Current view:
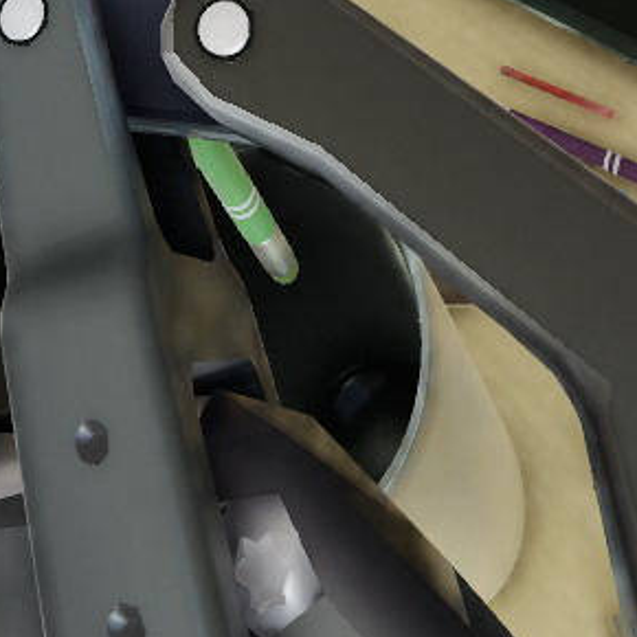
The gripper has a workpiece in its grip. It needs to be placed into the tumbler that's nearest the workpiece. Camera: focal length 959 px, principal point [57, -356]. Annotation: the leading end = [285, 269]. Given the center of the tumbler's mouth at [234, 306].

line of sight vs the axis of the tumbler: 21°
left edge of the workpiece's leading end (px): [270, 271]
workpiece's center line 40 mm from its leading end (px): [224, 173]
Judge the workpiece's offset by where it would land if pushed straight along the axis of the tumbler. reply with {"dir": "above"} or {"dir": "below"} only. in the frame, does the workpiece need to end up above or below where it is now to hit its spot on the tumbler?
{"dir": "below"}
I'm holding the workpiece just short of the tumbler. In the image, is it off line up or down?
up
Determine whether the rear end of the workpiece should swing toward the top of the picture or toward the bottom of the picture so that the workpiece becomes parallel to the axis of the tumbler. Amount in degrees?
down, 7°
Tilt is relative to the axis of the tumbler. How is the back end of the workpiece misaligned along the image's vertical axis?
Tilted up
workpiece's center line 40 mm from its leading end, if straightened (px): [226, 202]
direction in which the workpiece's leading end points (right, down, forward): [0.40, 0.77, 0.50]
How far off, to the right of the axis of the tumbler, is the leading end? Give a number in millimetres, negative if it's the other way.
13.4
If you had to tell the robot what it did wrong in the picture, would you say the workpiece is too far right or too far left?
I'd say it's too far right.
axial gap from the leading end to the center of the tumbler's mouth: 6.3 mm
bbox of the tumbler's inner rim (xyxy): [71, 121, 420, 549]
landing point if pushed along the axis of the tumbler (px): [292, 278]
